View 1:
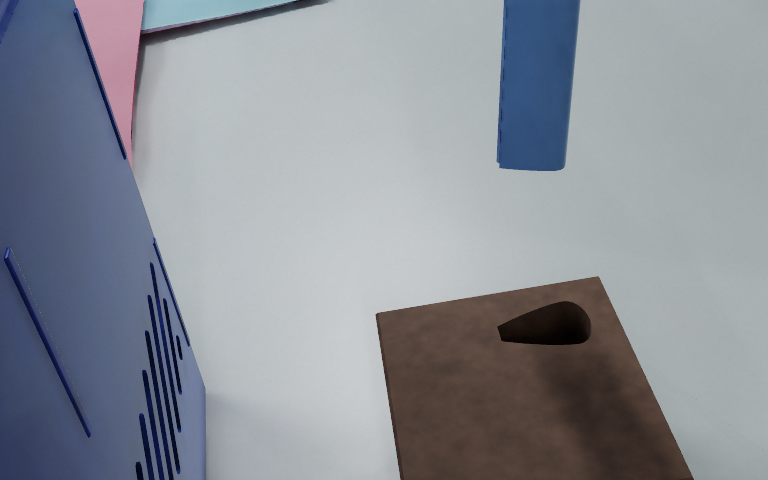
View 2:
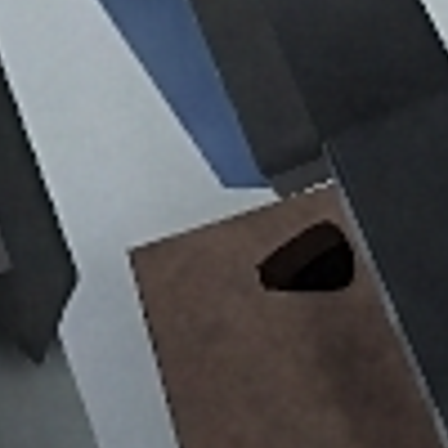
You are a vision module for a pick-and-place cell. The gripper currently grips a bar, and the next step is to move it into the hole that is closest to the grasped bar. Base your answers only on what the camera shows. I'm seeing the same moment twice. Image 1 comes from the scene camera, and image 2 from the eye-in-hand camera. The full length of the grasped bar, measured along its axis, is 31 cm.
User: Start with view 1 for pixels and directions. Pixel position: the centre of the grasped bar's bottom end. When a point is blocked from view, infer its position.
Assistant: [531, 162]
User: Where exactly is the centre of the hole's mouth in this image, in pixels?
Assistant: [544, 326]
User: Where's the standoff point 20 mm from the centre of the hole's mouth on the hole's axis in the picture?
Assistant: [541, 245]
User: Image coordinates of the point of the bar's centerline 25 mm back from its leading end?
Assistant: [540, 35]
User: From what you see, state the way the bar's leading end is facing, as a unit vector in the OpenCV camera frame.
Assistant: [0.02, 0.84, 0.55]
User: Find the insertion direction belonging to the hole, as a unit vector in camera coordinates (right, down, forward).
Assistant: [0.12, 0.80, 0.59]
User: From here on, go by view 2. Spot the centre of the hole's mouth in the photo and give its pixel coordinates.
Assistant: [305, 263]
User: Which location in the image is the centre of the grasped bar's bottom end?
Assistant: [257, 169]
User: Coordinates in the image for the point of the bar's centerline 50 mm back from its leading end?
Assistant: [212, 86]
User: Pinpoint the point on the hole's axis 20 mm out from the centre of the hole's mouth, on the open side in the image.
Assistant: [284, 252]
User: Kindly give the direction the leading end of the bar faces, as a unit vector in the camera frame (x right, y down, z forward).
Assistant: [0.22, 0.39, 0.89]
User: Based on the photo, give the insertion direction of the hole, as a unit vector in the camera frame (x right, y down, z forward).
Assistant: [0.31, 0.31, 0.90]
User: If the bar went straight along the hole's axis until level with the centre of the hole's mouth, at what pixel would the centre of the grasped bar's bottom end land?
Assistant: [291, 193]
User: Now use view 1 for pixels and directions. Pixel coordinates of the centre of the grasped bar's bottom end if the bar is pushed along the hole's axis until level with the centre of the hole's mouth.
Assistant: [536, 284]
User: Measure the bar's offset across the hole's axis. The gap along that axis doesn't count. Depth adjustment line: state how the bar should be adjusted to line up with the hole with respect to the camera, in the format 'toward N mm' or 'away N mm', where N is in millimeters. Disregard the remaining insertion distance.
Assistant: toward 12.8 mm
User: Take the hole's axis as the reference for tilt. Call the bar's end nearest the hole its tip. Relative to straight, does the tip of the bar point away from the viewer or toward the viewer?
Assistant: toward
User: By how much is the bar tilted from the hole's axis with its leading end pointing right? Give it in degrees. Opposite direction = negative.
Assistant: -5
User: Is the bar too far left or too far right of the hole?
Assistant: left
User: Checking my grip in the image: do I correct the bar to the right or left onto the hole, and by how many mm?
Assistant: Right, 1.4 mm
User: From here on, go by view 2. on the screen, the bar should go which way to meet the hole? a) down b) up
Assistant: a
